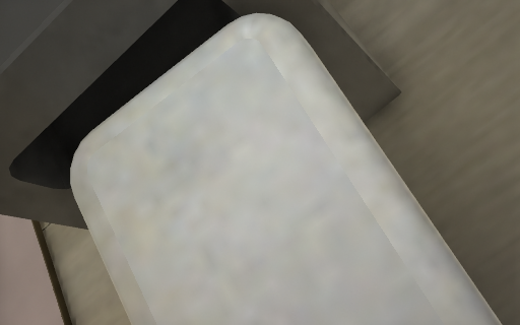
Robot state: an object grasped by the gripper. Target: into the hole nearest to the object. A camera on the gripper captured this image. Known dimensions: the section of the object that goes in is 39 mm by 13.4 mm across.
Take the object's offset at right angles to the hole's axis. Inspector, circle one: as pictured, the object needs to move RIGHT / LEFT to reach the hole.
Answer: Left
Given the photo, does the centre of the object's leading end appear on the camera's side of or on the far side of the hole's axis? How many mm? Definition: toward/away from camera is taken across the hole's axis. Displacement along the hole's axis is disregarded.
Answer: camera's side, 2.2 mm
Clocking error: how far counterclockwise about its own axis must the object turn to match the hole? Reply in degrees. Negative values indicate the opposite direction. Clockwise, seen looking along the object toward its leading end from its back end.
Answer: 5
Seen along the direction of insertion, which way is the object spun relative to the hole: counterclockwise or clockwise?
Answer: It's spun clockwise.
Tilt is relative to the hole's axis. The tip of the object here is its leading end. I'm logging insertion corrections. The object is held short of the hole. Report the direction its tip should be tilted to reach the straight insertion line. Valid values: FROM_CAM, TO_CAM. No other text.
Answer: FROM_CAM
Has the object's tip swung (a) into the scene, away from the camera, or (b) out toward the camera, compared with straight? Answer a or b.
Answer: b
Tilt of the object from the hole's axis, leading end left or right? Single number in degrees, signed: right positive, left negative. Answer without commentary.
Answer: -1
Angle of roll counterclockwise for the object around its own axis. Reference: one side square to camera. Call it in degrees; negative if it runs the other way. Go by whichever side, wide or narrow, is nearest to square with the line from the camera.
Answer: 16
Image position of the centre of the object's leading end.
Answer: (173, 85)
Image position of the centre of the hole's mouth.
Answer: (128, 101)
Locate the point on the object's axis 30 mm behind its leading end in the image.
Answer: (275, 265)
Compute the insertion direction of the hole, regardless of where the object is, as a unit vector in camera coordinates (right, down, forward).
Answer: [-0.46, -0.76, 0.46]
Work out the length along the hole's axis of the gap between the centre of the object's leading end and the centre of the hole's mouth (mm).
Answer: 2.8 mm
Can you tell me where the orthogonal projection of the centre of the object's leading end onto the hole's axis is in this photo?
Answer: (135, 114)
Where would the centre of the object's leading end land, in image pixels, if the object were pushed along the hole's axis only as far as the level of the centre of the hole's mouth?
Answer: (165, 71)
